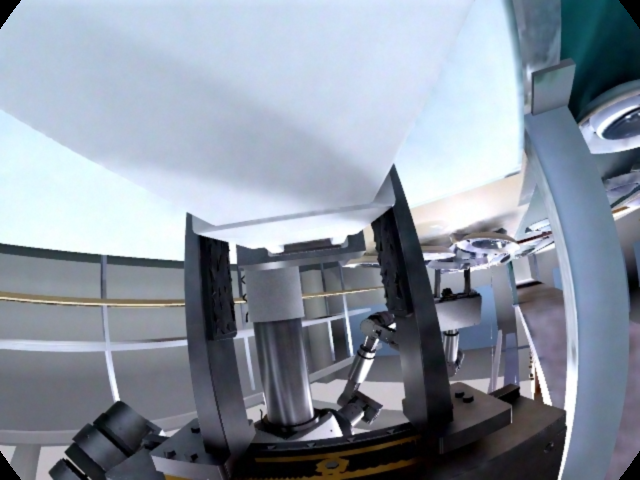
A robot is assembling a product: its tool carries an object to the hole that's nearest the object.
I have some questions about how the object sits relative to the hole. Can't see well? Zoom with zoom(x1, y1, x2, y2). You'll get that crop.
zoom(130, 0, 470, 340)
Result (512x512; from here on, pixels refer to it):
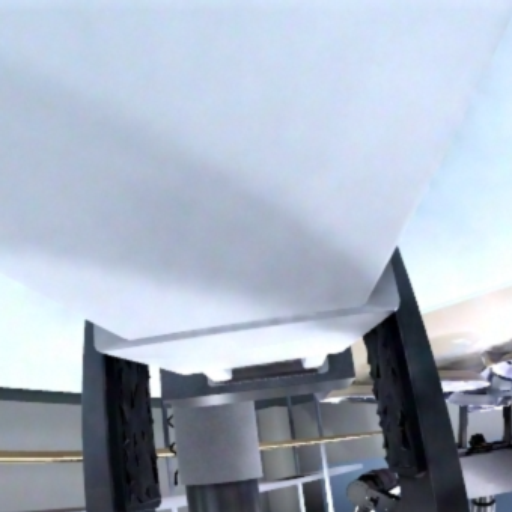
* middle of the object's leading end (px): (266, 367)
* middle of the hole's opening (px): (267, 370)
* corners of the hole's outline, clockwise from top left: (213, 369), (320, 355), (322, 371), (214, 385)
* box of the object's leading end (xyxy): [211, 352, 323, 382]
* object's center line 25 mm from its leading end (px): (262, 357)
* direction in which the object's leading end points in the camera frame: [0.01, 0.16, 0.99]
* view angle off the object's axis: 9°
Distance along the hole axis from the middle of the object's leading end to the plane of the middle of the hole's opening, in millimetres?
Unclear when looking along the axis: probably 0 to 10 mm. A side view would settle it.
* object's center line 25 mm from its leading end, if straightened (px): (262, 352)
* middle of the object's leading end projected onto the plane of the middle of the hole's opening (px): (268, 370)
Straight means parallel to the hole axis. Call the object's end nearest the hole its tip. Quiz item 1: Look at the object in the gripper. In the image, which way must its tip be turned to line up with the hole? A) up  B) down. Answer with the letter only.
B
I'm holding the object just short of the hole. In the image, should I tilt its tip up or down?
Down
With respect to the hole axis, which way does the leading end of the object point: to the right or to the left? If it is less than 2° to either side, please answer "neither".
neither
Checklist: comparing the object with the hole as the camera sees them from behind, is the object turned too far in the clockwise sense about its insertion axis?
No
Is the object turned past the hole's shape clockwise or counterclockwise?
counterclockwise
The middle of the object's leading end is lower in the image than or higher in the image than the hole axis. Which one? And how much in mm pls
0.1 mm lower
